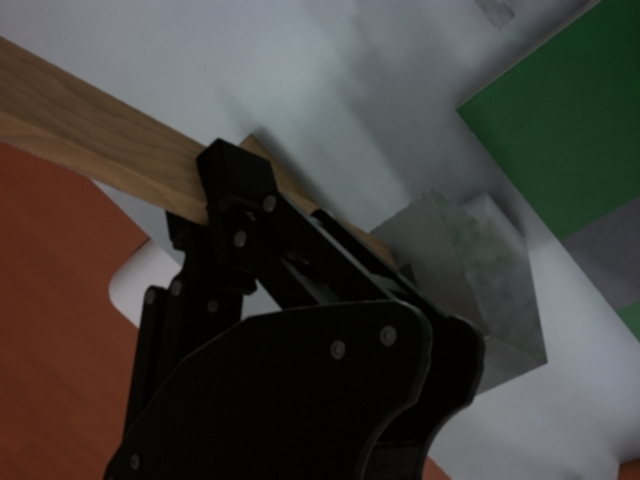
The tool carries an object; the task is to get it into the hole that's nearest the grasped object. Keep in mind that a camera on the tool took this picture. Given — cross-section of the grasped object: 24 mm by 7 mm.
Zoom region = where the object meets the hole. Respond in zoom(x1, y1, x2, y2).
zoom(310, 160, 530, 380)
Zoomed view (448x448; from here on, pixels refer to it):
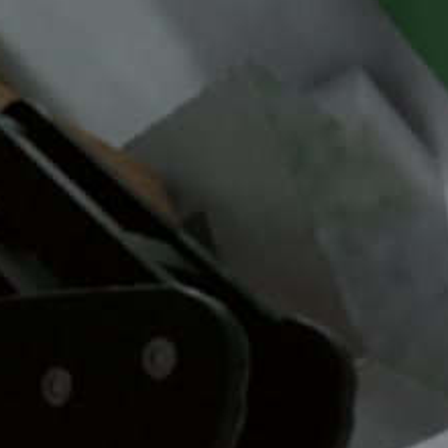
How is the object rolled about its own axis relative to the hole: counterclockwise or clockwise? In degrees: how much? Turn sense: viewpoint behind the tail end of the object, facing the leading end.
6° counterclockwise
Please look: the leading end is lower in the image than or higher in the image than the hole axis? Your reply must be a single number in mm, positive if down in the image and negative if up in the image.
-4.5
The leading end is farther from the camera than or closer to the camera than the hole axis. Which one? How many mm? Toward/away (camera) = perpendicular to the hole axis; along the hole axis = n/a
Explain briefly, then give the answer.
Leading end at (163, 231), hole at (204, 281)
Gap along the axis ≈ 1.2 mm
Pushed straight in, it lands at (167, 233)
Its miss has a component of 54.6 px farther from the camera
Scale that way ≈ 4.68 px/mm
Offset = 54.6 / 4.68 = 11.7 mm
=> 11.7 mm farther
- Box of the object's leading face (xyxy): [125, 166, 204, 299]
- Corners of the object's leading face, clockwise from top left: (125, 189), (154, 166), (204, 276), (172, 299)
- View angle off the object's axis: 40°
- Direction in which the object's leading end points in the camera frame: [0.67, 0.32, 0.67]
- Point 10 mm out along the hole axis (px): (167, 264)
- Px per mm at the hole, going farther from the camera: 4.9
